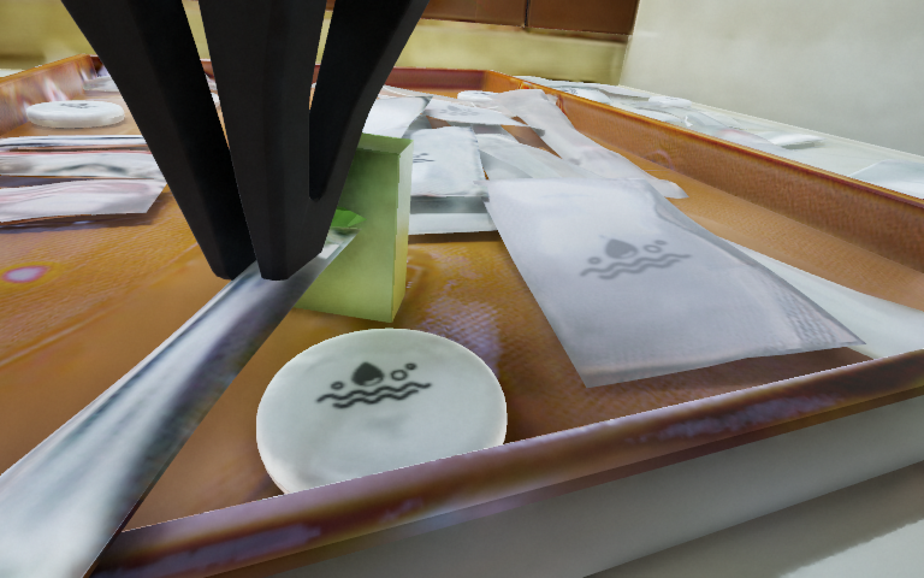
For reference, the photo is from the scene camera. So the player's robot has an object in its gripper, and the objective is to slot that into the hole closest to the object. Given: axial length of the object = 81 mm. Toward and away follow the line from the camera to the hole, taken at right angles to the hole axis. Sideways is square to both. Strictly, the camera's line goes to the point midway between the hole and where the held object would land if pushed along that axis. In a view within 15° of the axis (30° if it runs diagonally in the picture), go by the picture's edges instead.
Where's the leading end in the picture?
(326, 225)
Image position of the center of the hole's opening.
(326, 216)
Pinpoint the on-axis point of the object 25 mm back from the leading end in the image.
(276, 276)
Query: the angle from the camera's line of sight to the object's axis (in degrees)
31
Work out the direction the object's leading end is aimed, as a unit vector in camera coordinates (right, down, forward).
[0.12, -0.48, 0.87]
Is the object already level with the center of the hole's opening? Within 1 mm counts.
Yes
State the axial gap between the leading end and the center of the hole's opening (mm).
0.2
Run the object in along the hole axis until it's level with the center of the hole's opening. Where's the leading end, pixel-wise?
(326, 224)
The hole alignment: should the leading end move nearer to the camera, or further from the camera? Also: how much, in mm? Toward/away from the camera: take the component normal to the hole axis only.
1.7 mm nearer
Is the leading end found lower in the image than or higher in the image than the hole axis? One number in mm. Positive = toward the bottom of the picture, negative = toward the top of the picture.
1.2
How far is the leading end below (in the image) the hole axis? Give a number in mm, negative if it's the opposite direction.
1.2
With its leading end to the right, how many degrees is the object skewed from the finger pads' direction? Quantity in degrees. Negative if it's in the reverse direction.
-3
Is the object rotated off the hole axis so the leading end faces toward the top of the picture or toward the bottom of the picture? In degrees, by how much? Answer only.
0°
